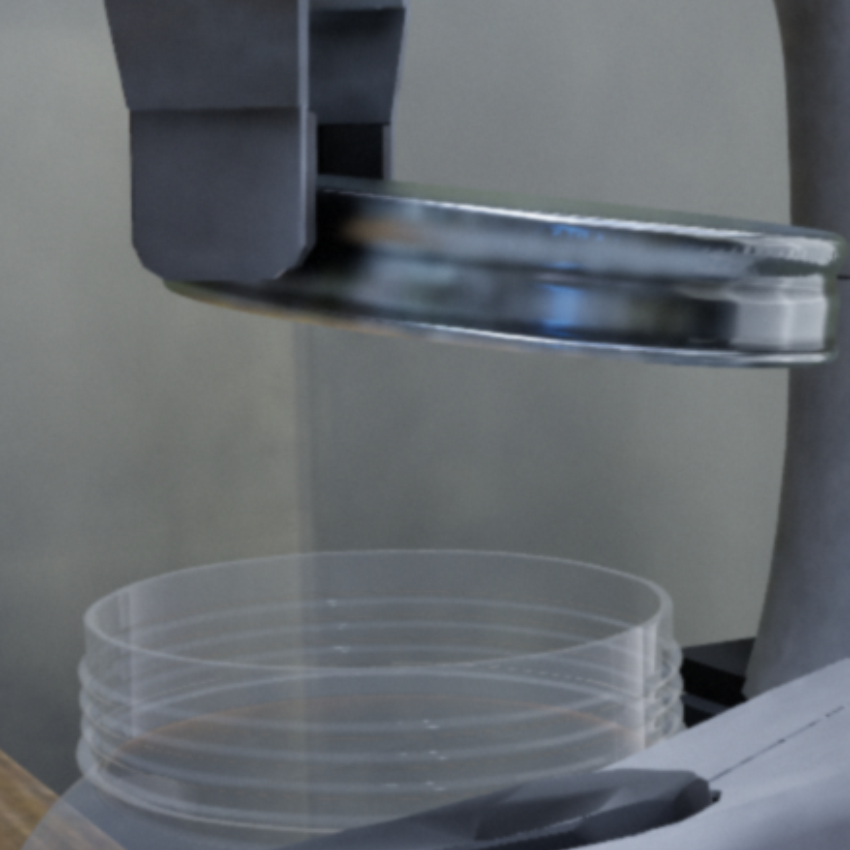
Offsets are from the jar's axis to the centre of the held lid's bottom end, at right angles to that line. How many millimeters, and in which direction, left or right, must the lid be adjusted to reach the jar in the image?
16.1 mm, left
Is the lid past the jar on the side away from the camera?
No
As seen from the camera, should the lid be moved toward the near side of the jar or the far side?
far
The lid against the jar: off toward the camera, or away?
toward the camera
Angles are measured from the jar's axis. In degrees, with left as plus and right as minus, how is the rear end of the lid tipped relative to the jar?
-8°
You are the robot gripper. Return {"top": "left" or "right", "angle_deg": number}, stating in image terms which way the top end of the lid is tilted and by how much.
{"top": "right", "angle_deg": 8}
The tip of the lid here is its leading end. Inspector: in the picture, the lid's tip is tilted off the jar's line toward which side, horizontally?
Left
